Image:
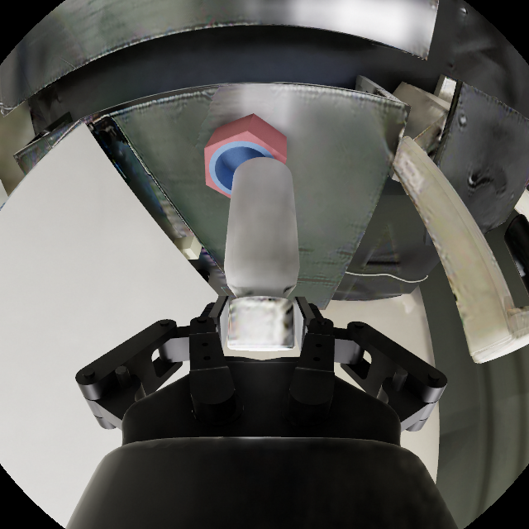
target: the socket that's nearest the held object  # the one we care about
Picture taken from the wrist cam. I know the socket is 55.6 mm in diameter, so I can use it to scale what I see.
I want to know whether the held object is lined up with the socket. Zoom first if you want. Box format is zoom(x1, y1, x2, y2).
zoom(100, 30, 430, 360)
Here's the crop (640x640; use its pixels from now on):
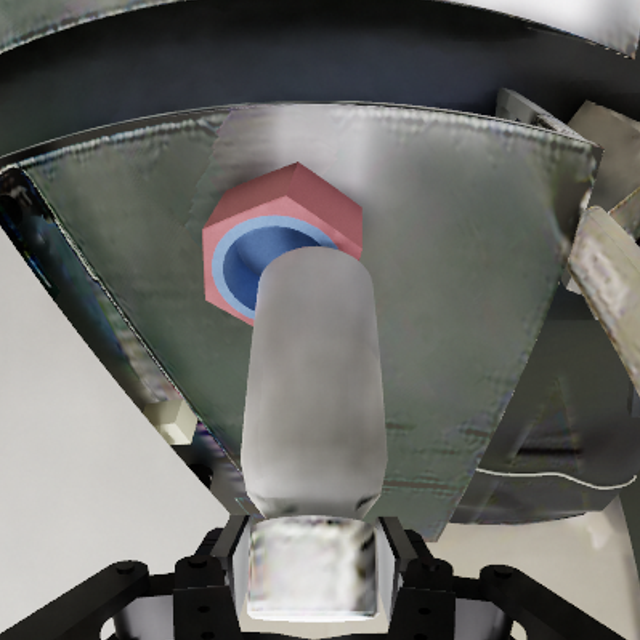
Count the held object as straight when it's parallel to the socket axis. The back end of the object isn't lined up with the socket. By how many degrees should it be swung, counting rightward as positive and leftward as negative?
-6°
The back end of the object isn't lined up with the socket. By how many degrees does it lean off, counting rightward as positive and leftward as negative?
+6°
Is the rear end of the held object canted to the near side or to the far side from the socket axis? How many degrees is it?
far side, 8°
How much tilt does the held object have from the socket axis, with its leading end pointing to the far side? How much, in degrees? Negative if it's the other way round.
-8
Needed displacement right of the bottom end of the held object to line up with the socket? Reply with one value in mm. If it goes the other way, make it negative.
-19.1
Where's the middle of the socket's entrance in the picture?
(277, 274)
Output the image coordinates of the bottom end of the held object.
(315, 285)
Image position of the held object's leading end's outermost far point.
(306, 320)
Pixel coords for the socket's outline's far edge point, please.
(271, 316)
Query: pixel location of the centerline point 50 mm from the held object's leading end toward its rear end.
(314, 370)
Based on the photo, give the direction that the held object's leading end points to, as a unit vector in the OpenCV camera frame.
[0.00, -0.91, 0.41]
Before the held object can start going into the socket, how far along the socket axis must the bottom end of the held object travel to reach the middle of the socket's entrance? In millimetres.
8.5 mm
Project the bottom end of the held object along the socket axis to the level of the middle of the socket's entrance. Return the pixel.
(317, 276)
